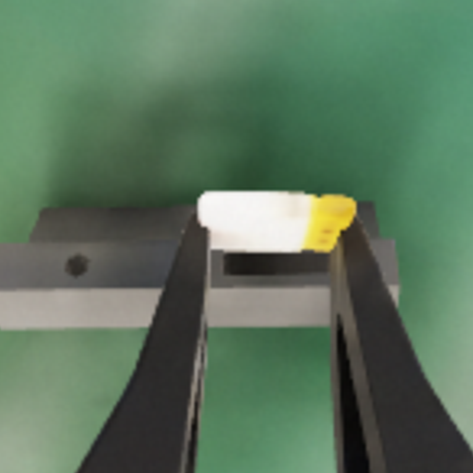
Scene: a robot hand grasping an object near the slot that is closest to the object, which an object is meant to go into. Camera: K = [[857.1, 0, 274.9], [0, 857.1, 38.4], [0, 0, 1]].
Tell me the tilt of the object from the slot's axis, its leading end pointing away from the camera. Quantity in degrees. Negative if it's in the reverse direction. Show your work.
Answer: If it were straight, the object would be seen about 31° from end-on
It's seen about 17° from end-on
Its tail end leans 31 - 17 = 14° towards the camera, so its leading end points away from the camera
Final answer: 14
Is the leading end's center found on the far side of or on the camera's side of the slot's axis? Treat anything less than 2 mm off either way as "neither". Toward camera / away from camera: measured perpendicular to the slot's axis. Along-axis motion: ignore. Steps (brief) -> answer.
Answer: Leading end at [270, 243], slot at [280, 263]
Gap along the axis ≈ 31.5 mm
Pushed straight in, it lands at [274, 328]
Its miss has a component of 64.6 px towards the camera
Scale that way ≈ 4.51 px/mm
Offset = 64.6 / 4.51 = 14.3 mm
Final answer: camera's side
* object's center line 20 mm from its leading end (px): [277, 205]
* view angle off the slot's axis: 30°
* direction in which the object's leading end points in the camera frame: [-0.05, 0.49, 0.87]
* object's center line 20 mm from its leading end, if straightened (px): [268, 174]
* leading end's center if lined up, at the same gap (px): [278, 174]
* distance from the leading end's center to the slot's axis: 14.4 mm
